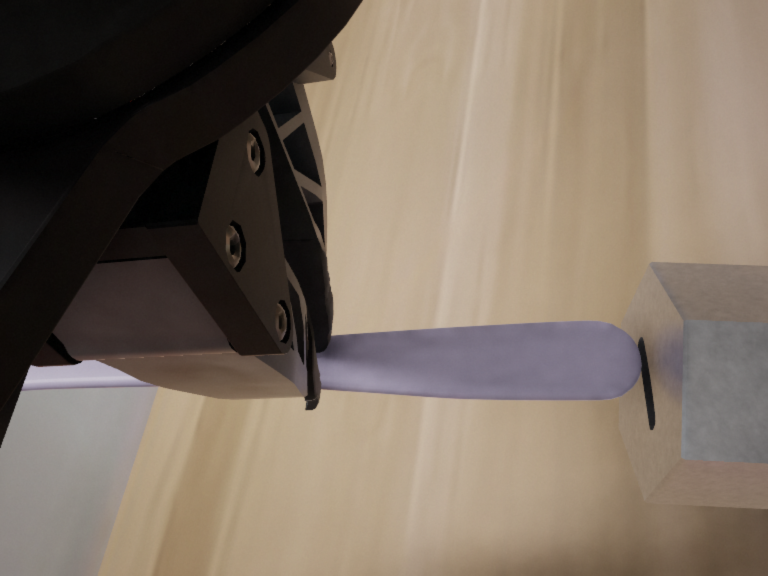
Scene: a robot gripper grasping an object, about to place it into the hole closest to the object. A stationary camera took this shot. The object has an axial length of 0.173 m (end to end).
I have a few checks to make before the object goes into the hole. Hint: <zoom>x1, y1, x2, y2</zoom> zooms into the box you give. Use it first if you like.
<zoom>290, 146, 720, 576</zoom>
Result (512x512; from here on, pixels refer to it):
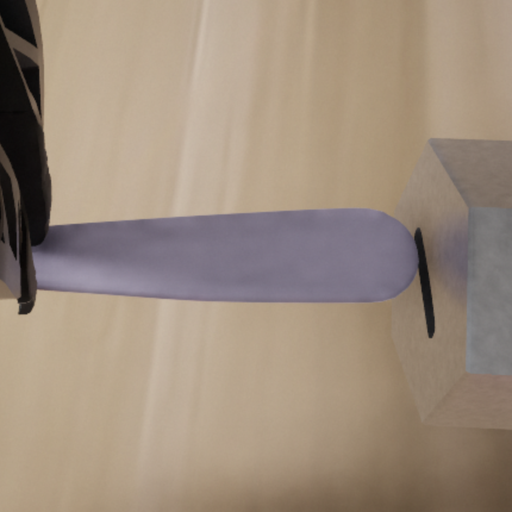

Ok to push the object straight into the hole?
No. Swing the object's rear end 4° nearer to the camera, pivoting on its leading end. Move the object 4.6 mm toward the bottom of the picture and 1.4 mm further from the camera. Then slide it straight in.
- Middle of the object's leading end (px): (417, 254)
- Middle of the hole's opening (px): (424, 280)
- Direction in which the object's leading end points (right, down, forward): [0.99, 0.00, -0.11]
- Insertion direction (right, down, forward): [1.00, 0.04, -0.05]
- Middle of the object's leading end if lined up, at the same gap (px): (414, 279)
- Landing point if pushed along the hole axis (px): (427, 255)
